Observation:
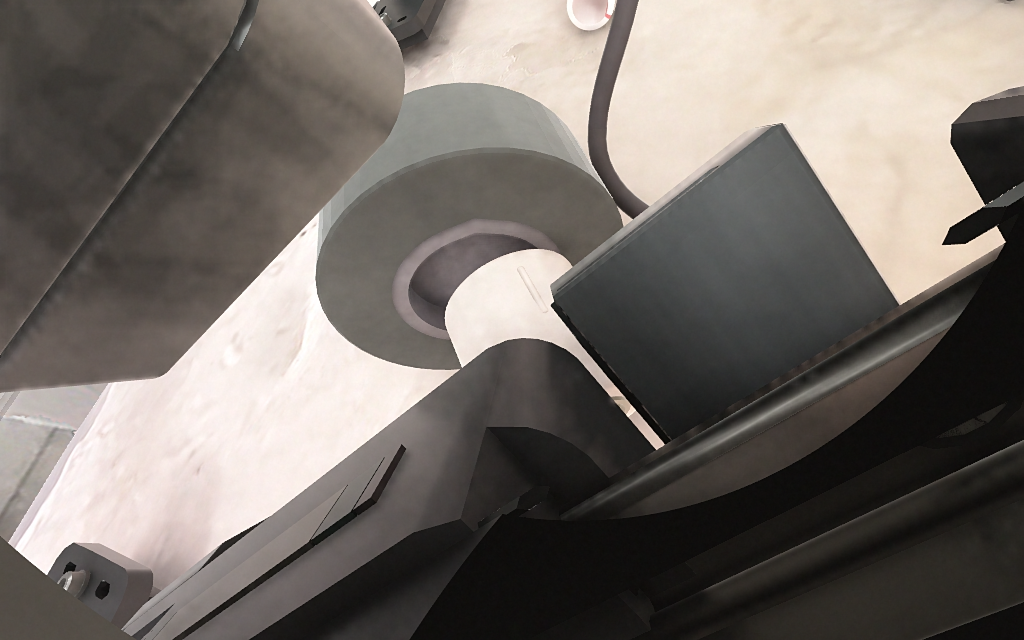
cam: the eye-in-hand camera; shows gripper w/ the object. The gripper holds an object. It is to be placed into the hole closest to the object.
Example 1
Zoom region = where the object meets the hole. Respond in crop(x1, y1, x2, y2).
crop(310, 130, 670, 490)
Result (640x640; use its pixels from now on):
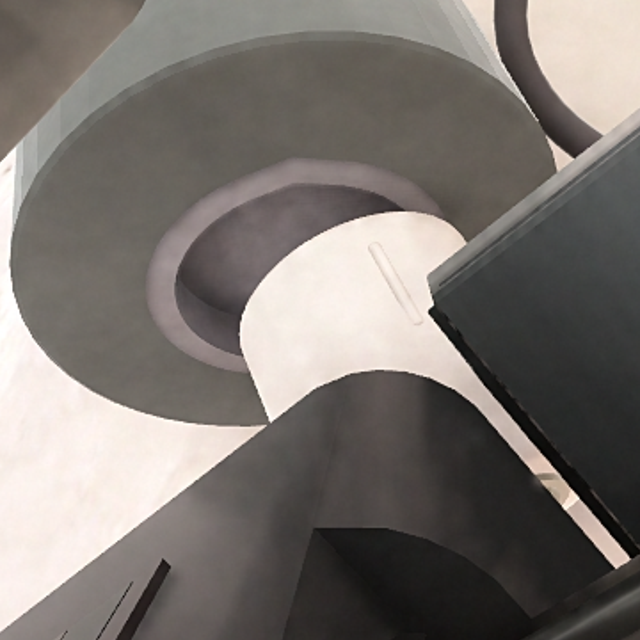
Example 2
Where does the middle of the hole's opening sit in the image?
(304, 283)
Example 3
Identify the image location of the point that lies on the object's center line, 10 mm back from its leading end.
(379, 346)
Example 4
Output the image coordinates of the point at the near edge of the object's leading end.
(338, 221)
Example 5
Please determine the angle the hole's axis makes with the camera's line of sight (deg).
49°
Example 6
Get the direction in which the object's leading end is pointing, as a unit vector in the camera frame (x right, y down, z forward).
[-0.39, -0.76, 0.53]
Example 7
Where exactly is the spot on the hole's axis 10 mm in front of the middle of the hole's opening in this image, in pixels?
(315, 328)
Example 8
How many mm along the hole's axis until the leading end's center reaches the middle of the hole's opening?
5.6 mm
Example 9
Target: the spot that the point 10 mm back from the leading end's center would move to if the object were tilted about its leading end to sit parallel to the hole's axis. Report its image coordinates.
(370, 347)
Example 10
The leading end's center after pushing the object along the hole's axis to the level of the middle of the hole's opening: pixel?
(348, 277)
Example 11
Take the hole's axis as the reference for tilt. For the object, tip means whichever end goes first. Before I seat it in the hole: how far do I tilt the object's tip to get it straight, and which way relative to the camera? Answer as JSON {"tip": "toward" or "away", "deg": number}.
{"tip": "away", "deg": 3}
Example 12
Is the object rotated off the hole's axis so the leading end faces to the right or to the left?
Left
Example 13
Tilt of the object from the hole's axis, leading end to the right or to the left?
Left
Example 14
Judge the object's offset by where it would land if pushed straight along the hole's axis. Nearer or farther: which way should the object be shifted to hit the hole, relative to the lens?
Nearer
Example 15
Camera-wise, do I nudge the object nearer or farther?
nearer
